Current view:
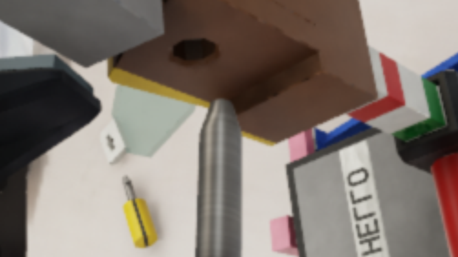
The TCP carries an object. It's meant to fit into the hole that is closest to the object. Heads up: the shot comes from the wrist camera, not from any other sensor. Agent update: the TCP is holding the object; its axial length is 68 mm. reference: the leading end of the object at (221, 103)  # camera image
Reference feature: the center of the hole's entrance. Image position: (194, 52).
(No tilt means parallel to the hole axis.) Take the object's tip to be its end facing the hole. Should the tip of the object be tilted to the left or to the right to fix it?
The tip should be tilted to the left.
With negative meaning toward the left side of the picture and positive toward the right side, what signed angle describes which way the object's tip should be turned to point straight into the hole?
-6°
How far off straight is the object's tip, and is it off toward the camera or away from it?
4°, away from the camera
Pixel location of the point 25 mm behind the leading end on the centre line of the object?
(218, 246)
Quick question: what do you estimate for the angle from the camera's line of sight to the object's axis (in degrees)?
59°
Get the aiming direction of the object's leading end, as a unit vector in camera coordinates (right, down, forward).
[0.02, -0.90, 0.44]
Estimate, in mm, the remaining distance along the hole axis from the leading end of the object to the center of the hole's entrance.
11 mm
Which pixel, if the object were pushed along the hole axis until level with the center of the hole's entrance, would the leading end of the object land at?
(215, 45)
